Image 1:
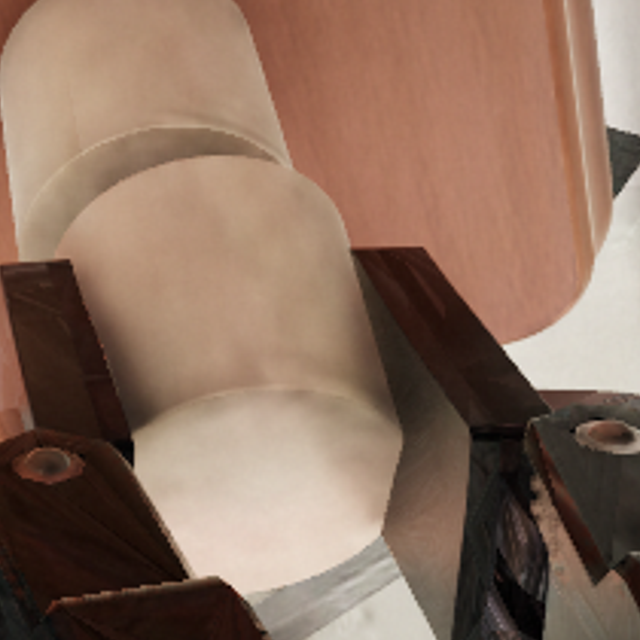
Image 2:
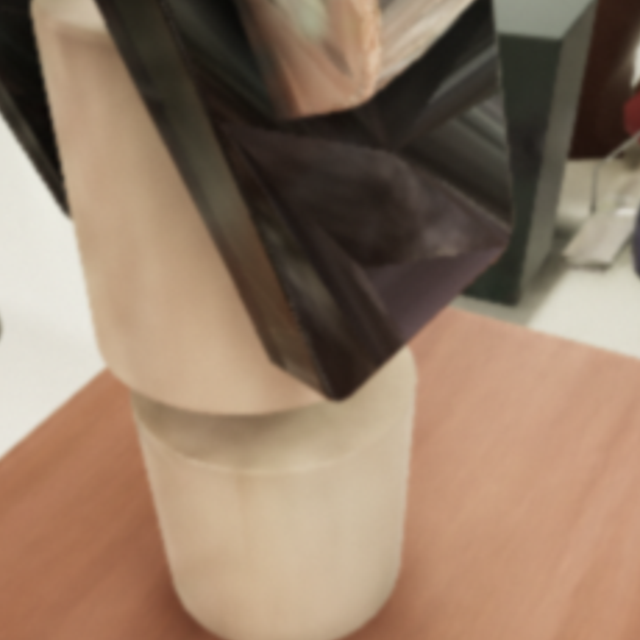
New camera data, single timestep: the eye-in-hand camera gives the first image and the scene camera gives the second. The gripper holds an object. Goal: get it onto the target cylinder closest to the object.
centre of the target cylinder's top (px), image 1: [162, 242]
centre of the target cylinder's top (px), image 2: [271, 370]
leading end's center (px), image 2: [245, 325]
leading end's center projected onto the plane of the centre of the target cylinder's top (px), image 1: [189, 236]
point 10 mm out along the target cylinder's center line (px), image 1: [177, 308]
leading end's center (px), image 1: [197, 264]
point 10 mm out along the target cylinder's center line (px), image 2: [263, 283]
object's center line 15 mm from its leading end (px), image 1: [223, 377]

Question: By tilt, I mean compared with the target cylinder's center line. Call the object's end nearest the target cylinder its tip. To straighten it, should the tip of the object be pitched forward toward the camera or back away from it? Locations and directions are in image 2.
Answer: The tip should be pitched back away from the camera.

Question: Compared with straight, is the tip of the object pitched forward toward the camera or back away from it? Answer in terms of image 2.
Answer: The tip is pitched forward toward the camera.
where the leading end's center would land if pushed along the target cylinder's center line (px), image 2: [249, 360]
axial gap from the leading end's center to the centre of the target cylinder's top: 4.3 mm

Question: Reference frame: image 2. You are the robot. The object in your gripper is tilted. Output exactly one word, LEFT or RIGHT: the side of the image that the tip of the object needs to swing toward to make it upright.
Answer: RIGHT

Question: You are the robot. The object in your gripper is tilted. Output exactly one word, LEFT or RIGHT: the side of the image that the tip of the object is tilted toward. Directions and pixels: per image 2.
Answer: LEFT

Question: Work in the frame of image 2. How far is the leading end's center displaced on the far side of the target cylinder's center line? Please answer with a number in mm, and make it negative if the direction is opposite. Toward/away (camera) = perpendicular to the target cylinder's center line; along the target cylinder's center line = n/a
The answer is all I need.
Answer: 1.9
